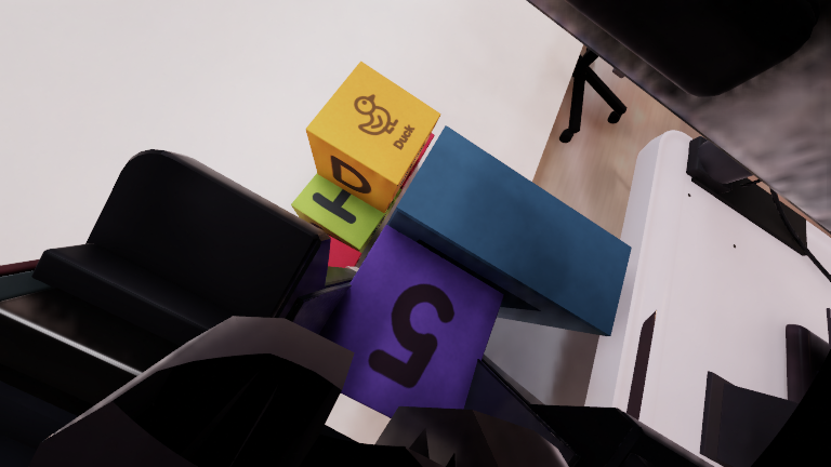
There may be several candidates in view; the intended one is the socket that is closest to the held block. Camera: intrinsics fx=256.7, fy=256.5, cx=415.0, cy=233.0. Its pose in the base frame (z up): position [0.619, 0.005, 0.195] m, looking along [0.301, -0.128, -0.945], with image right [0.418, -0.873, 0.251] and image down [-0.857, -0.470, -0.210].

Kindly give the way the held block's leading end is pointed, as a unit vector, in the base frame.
[1.00, -0.05, -0.07]
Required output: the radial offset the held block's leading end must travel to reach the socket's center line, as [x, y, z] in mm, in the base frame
[-0.6, -12.6, 3.3]
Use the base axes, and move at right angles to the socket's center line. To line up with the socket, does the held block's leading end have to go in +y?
No
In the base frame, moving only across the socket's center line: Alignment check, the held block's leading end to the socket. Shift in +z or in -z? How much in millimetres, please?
+z, 3.3 mm
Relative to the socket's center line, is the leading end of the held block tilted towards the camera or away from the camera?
Away
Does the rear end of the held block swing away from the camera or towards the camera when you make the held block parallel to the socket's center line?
Away
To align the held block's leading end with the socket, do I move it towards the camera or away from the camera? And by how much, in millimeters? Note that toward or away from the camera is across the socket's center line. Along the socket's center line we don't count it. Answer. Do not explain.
Away, 0.3 mm
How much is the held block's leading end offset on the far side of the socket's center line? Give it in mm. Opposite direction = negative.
-0.3
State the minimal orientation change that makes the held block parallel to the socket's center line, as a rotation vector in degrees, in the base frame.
[0, -4, 0]
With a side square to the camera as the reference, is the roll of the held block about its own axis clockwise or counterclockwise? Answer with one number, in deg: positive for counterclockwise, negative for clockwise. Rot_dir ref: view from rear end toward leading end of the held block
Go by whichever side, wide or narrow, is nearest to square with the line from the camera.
-12
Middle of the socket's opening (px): (454, 279)
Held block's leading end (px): (425, 270)
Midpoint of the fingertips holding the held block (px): (400, 309)
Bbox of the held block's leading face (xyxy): [369, 223, 505, 299]
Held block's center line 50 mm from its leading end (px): (367, 387)
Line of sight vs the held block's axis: 74 deg
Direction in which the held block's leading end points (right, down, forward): [0.44, -0.81, 0.38]
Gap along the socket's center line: 2.3 mm
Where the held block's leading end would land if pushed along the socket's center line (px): (427, 265)
